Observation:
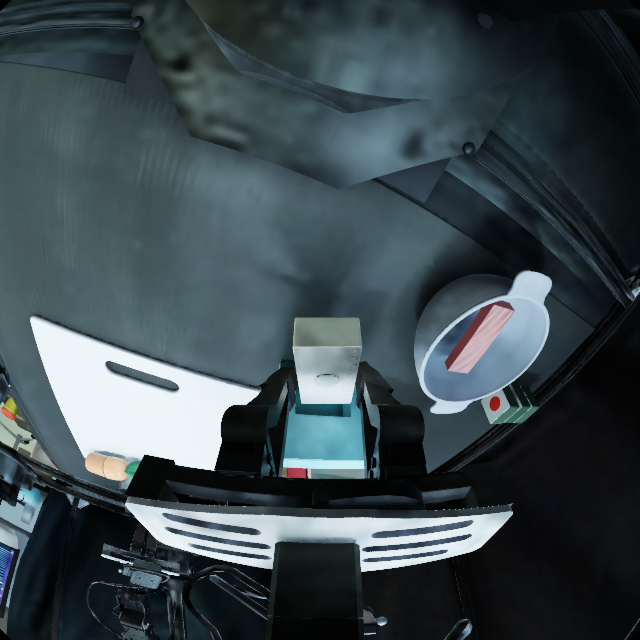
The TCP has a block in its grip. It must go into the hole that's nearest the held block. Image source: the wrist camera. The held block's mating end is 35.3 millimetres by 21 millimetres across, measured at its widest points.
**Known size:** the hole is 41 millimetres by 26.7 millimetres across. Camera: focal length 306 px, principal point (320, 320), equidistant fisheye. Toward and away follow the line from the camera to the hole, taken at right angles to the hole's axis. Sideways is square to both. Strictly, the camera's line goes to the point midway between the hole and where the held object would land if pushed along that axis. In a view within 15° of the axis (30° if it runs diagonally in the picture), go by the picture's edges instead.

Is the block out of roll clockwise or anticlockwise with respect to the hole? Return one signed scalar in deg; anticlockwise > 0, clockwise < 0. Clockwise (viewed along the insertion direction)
-1
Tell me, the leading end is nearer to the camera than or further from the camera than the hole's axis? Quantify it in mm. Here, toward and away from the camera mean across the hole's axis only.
3.3 mm further
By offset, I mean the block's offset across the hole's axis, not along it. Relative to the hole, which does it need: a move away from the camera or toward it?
toward
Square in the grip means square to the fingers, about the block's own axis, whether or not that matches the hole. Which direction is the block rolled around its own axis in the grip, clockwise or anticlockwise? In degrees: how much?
0°
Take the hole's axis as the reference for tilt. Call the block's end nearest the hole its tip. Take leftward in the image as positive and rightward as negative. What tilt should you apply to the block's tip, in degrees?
11°
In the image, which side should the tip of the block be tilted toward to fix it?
Left
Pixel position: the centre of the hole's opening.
(323, 399)
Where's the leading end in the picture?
(326, 391)
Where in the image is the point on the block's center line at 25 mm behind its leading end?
(326, 373)
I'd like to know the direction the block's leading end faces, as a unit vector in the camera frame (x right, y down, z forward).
[0.00, 0.65, 0.76]
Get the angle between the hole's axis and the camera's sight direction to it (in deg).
28
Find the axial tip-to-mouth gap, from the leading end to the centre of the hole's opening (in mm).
6.7
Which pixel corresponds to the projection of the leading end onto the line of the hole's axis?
(325, 395)
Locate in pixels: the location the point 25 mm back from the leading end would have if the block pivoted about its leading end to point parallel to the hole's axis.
(334, 374)
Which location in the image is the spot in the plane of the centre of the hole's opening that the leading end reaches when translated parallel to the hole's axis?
(324, 395)
